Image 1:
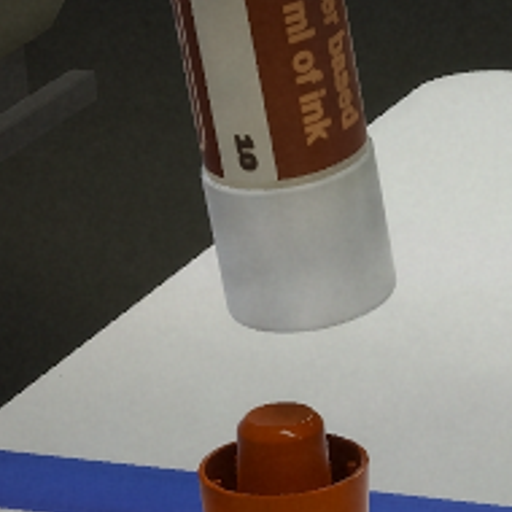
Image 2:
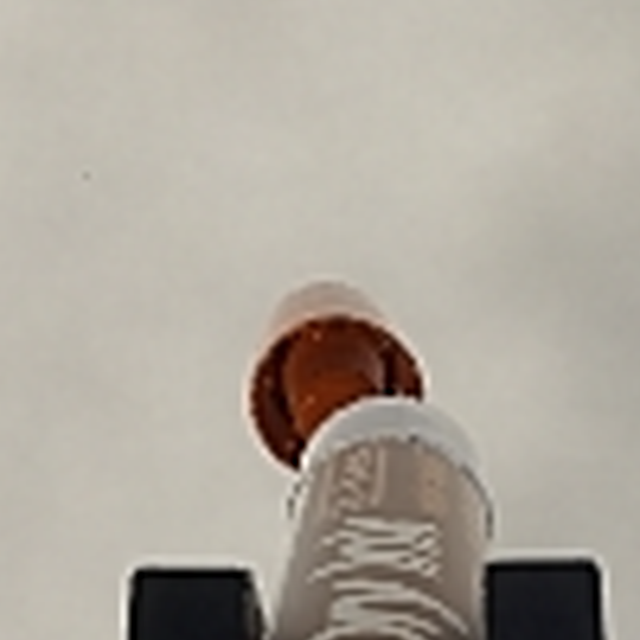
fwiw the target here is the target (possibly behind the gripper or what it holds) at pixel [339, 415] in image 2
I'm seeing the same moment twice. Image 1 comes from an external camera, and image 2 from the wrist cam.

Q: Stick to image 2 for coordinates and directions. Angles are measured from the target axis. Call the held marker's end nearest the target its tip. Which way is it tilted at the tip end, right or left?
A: right
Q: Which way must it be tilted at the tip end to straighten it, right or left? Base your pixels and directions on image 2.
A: left
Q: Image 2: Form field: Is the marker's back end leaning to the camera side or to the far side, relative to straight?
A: The back end leans 6° to the camera side.
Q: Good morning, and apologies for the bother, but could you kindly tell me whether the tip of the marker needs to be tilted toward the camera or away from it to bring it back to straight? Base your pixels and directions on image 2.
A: Toward
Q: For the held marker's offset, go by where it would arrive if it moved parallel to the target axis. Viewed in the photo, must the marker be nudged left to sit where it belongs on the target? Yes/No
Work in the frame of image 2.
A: Yes
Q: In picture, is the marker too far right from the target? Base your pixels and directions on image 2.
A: Yes
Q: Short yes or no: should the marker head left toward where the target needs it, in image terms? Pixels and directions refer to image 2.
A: Yes
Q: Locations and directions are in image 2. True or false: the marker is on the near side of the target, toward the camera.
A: False
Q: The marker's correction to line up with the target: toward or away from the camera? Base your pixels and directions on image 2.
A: Toward
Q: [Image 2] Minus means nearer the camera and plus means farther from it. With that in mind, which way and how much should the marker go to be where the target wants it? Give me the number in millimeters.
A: -4.5 mm
